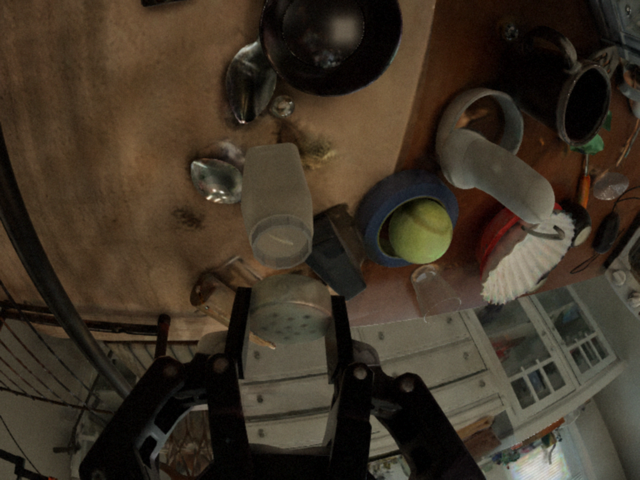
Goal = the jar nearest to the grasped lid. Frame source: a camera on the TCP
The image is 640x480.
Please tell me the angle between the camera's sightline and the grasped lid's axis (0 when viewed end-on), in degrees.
54
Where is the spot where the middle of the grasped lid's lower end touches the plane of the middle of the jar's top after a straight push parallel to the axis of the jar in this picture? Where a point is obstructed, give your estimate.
[282, 248]
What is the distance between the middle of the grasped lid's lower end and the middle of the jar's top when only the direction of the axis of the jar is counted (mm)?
36.5
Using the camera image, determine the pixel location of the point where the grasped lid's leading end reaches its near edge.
[285, 271]
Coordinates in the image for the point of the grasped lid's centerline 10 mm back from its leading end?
[289, 315]
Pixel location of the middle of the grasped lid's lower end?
[289, 298]
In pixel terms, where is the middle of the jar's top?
[282, 248]
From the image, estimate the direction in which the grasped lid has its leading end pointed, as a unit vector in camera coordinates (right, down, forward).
[-0.05, -0.68, 0.73]
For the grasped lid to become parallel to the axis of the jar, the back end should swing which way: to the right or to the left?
Right
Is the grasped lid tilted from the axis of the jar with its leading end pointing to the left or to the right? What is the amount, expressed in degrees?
7° right
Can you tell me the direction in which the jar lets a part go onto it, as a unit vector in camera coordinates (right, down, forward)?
[-0.18, -0.66, 0.73]
